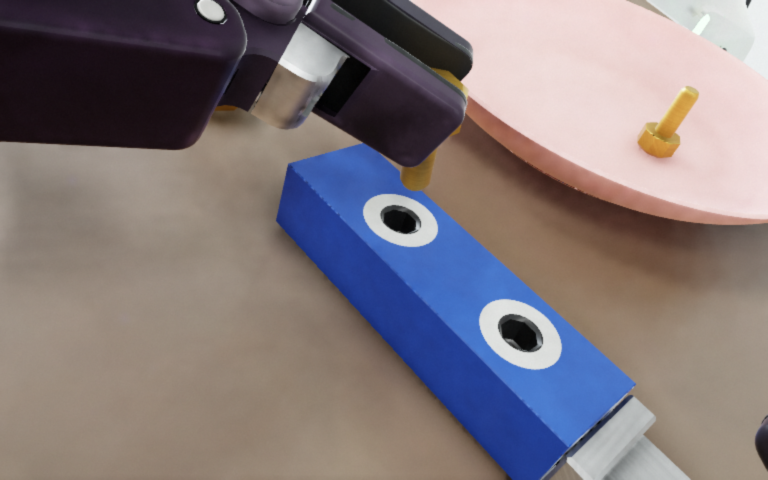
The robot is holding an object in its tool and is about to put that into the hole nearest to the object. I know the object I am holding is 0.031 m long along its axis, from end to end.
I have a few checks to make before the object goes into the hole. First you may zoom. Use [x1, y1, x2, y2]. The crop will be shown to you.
[350, 160, 450, 260]
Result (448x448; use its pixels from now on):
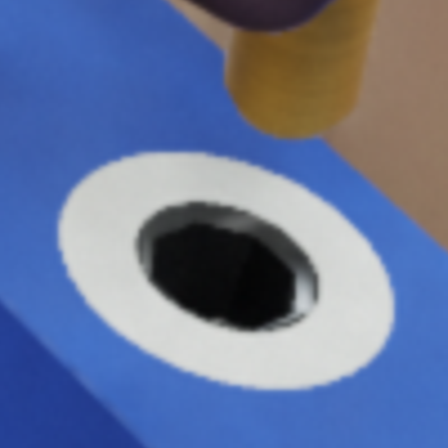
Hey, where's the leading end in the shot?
[288, 103]
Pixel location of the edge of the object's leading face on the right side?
[350, 121]
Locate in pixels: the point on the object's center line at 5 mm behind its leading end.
[299, 41]
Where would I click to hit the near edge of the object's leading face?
[272, 148]
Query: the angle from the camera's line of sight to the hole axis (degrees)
52
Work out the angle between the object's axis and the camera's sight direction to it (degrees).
45
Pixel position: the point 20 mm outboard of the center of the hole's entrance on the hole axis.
[330, 2]
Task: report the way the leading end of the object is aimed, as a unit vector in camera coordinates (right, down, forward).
[-0.10, 0.63, 0.77]
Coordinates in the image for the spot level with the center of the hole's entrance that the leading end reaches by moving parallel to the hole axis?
[227, 261]
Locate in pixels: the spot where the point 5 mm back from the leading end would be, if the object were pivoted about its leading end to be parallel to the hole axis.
[314, 35]
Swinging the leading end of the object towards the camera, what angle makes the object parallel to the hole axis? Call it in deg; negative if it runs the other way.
11
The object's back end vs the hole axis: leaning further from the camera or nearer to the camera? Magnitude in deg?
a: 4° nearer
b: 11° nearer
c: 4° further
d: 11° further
b
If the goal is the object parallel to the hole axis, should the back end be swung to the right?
Yes
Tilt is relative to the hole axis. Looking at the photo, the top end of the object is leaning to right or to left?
left
